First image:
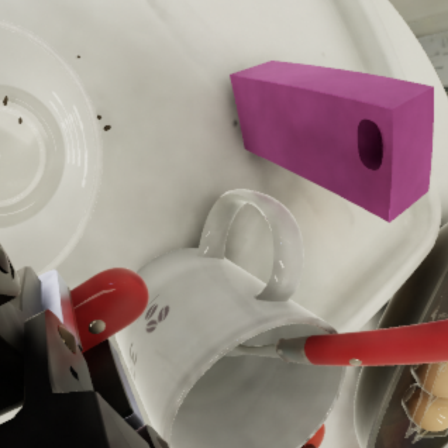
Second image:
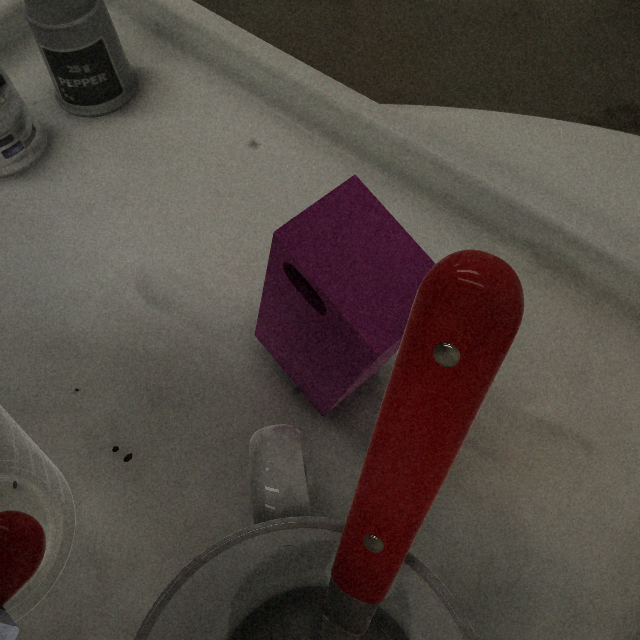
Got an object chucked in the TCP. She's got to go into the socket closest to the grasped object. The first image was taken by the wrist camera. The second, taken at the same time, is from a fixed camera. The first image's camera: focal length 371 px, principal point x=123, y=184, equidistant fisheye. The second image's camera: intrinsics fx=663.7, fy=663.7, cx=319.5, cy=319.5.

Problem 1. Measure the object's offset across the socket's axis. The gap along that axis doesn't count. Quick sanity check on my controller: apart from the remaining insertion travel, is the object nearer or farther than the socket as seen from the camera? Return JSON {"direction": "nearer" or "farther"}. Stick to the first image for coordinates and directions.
{"direction": "farther"}
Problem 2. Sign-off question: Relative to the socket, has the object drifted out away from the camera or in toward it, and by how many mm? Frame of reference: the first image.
Out away from the camera, 3.2 mm
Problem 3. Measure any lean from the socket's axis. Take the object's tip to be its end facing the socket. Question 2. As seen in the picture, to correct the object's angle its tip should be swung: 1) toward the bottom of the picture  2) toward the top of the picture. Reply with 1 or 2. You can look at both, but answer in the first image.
1
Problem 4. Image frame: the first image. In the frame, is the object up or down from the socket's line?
It's down from the line in the frame.
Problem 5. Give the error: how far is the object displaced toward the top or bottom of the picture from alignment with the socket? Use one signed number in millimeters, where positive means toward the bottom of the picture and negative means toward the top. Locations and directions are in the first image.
+4.6 mm
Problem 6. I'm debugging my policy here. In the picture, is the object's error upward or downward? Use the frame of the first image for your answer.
Downward
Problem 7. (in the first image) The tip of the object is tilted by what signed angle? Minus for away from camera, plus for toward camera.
+3°
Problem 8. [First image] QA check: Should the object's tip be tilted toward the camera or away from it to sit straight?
The tip should be tilted 3° away from the camera.
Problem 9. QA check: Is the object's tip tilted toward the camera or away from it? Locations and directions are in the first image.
The tip is tilted 3° toward the camera.
